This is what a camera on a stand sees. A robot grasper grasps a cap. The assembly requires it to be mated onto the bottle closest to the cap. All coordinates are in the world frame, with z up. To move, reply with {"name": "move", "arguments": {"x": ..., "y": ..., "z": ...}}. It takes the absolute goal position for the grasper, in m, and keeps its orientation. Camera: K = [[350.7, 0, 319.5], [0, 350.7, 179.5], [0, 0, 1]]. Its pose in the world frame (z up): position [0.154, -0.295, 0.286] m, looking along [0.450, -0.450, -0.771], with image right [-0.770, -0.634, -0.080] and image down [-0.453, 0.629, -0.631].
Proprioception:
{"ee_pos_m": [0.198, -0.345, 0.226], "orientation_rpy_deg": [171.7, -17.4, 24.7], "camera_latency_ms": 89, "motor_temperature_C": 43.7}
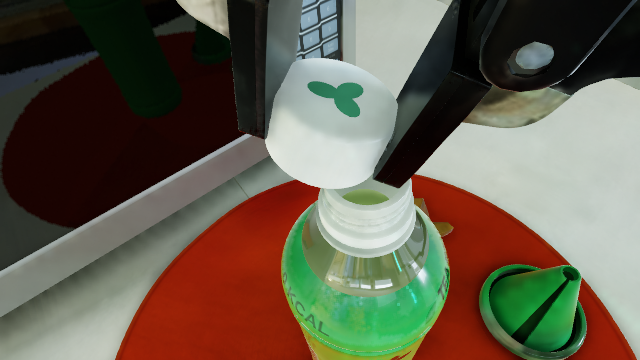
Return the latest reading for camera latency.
89 ms
